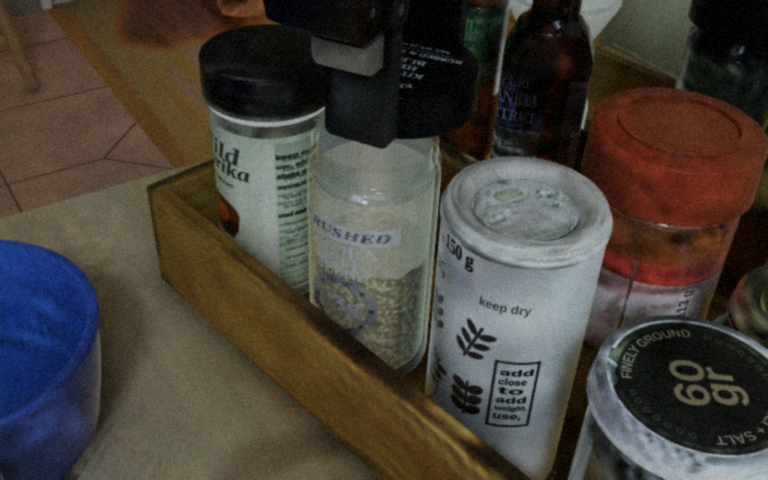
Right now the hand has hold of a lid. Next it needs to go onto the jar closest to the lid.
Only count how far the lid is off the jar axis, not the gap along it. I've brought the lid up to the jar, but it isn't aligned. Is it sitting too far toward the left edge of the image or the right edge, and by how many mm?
The right edge, 8.3 mm
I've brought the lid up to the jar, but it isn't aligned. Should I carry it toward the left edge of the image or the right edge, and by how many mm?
The left edge, 8.3 mm
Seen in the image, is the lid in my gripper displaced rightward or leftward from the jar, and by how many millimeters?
Rightward, 8.3 mm
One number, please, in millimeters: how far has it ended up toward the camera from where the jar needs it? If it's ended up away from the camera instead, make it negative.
+3.0 mm
